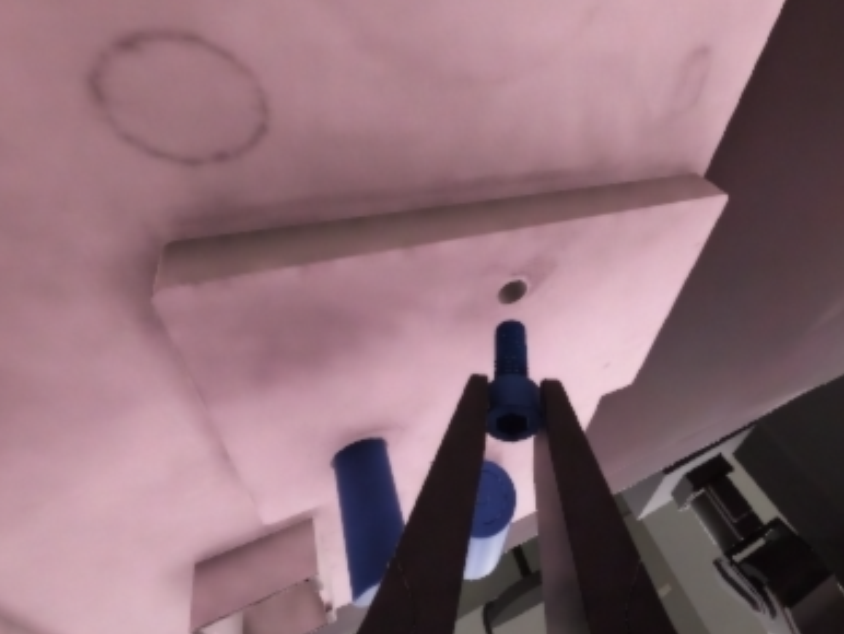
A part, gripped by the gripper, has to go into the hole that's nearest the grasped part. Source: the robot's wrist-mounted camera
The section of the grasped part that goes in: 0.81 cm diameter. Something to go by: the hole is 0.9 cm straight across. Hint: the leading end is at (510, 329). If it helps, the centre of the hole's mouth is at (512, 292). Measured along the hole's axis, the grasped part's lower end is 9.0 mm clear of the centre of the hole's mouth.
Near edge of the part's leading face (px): (505, 318)
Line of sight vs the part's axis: 43 deg
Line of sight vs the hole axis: 53 deg
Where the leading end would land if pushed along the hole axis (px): (497, 305)
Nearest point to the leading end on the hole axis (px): (527, 316)
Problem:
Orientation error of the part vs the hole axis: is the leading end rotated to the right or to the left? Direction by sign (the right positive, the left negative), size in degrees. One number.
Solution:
19
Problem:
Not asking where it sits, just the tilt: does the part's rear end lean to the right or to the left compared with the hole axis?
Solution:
Left
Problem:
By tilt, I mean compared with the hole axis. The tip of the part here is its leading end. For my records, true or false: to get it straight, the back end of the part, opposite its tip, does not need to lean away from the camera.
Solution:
False
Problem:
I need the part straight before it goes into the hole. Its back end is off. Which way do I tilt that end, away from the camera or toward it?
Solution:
Away from the camera.
